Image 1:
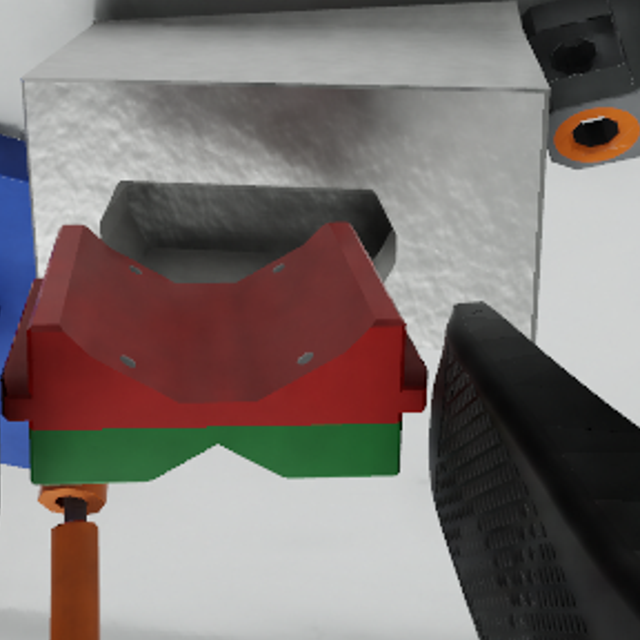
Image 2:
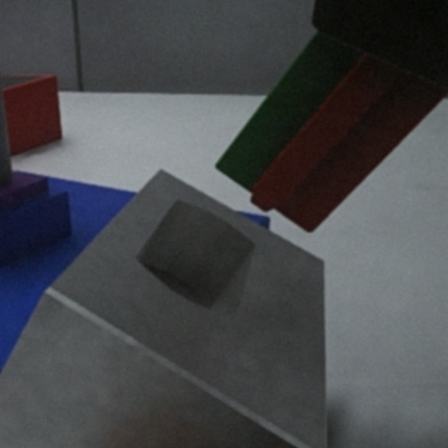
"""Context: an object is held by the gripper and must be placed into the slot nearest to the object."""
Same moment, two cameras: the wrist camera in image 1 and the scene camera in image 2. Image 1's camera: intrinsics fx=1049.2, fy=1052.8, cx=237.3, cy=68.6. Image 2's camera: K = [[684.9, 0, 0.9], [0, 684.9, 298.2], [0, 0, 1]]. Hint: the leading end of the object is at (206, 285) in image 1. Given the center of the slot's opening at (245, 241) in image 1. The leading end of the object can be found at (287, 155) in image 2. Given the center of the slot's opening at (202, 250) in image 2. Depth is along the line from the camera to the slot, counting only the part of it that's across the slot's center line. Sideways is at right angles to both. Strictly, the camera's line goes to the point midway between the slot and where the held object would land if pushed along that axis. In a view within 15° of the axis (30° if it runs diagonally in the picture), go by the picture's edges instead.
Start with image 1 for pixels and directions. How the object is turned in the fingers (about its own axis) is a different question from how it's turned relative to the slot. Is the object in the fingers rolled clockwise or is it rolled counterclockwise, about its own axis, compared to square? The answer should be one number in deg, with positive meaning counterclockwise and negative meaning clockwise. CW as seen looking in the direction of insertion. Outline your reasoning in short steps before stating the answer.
Across its leading end, its midline runs from (39, 287) to (369, 283)
Square in the fingers, that would run from (39, 290) to (369, 279)
So it's rolled about 1° clockwise
=> -1

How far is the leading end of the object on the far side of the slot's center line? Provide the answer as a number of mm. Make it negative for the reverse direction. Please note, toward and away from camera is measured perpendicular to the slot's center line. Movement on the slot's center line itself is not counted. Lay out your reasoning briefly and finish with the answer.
Image 1: leading end at (206, 285), slot at (245, 241)
Image 2: leading end at (287, 155), slot at (202, 250)
Let g be the gap along the axis, d the offset away from image 1's camera, and s the offset to the right in image 1
s ≈ -3.2 mm
In image 1 it looks 7.7 mm out along the axis: 0.43 g + 0.9 d + 0.02 s = 7.7
In image 2 it looks 22.6 mm out along the axis: 0.94 g + 0.1 d - 0.32 s = 22.6
Solving: g = 23.2 mm, d = -2.5 mm
=> -2.5

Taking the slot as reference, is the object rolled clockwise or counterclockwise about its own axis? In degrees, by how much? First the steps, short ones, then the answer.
Across its leading end, its midline runs from (39, 287) to (369, 283)
Matched to the slot, that would run from (40, 292) to (369, 278)
So it's rolled about 2° clockwise
=> clockwise, 2 deg

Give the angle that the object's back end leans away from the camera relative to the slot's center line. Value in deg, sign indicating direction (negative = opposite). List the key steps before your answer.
Leading end at (206, 285)
30 mm back along its center line: (215, 380)
If it were straight, that would be at (159, 399)
The difference has a component of 35.3 px towards the camera
At about 7.41 px/mm, that's 35.3 / 7.41 = 4.8 mm
Its back end leans asin(4.8 / 30) = 9° that way, so its leading end points away from the camera
=> -9
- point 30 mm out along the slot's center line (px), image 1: (213, 330)
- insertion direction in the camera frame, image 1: [0.16, -0.25, 0.95]
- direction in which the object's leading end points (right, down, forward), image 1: [-0.07, -0.17, 0.98]
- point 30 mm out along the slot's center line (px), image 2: (292, 114)
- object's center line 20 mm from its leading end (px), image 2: (366, 62)
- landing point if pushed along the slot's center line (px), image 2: (218, 255)
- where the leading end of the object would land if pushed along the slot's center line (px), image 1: (232, 222)
